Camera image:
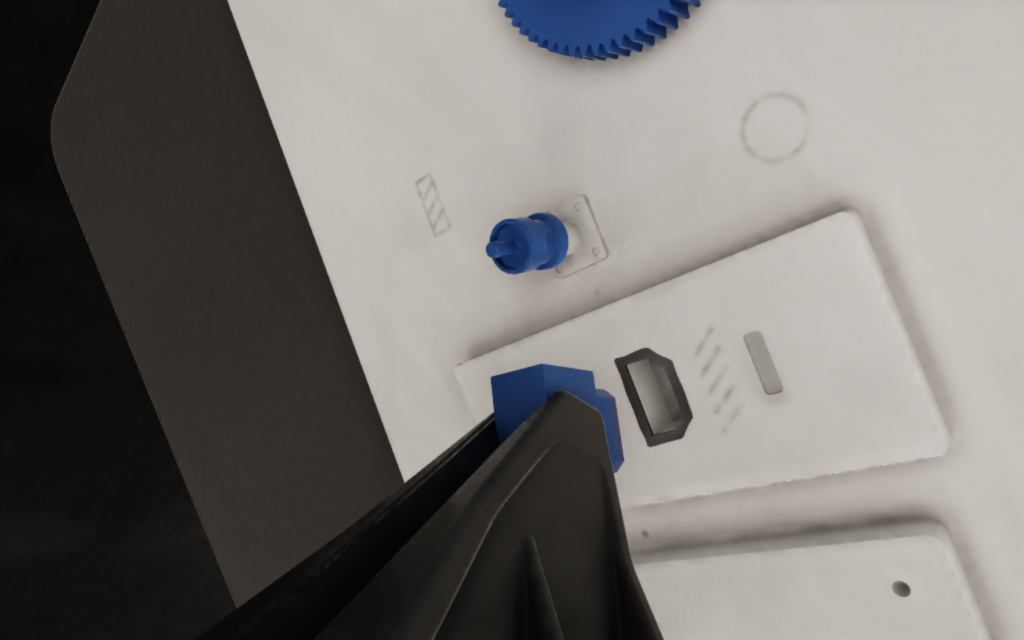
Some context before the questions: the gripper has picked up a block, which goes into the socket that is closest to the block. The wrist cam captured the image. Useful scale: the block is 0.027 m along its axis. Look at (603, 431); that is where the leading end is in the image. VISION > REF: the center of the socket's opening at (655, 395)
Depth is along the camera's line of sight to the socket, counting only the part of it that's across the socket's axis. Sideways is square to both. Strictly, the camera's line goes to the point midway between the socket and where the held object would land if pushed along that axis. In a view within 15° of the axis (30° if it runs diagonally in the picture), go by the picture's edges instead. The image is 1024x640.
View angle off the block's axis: 31°
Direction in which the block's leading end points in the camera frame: [0.62, 0.14, 0.77]
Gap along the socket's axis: 31.7 mm
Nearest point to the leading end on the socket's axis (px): (587, 437)
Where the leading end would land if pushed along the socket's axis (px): (669, 390)

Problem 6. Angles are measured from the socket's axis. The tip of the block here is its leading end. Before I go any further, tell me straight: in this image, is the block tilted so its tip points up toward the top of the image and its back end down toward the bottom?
No

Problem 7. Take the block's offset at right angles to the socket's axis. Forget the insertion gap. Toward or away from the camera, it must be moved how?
Away from the camera

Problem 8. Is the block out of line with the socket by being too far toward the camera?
Yes
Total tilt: 19°
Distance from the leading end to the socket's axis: 4.1 mm
